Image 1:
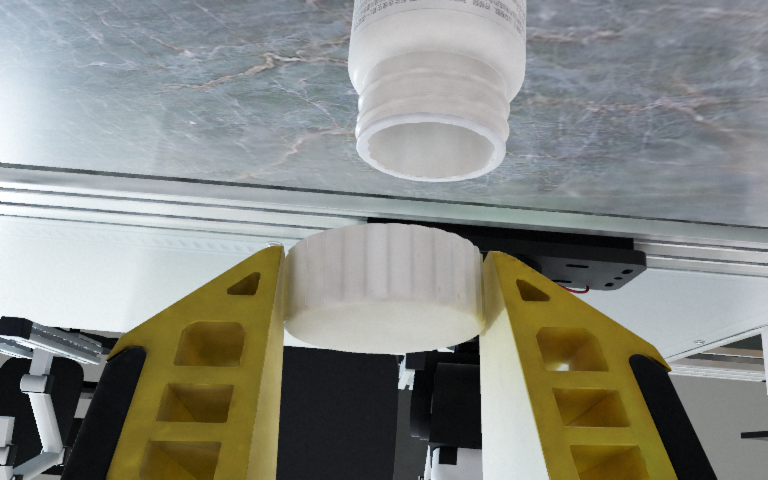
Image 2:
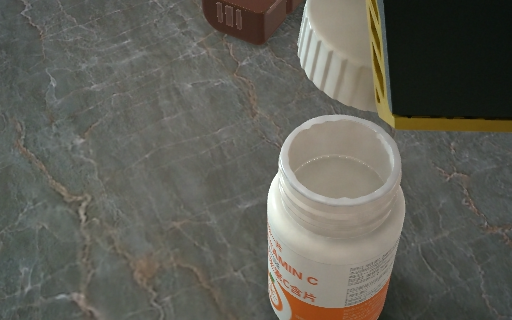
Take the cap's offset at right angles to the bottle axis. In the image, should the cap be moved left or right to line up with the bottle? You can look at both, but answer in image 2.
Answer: Left
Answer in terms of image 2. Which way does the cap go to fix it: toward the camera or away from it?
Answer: Toward the camera, 11 mm.
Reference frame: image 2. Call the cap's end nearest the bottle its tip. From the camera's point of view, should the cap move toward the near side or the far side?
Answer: Toward the near side.
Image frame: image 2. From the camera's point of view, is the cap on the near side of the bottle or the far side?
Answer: The far side.
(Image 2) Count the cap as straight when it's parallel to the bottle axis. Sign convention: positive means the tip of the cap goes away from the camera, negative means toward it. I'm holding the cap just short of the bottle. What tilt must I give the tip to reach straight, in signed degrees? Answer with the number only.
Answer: -3
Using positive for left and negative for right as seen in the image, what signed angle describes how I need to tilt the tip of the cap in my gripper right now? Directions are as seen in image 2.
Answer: -6°
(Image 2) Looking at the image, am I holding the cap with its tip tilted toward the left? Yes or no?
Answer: Yes
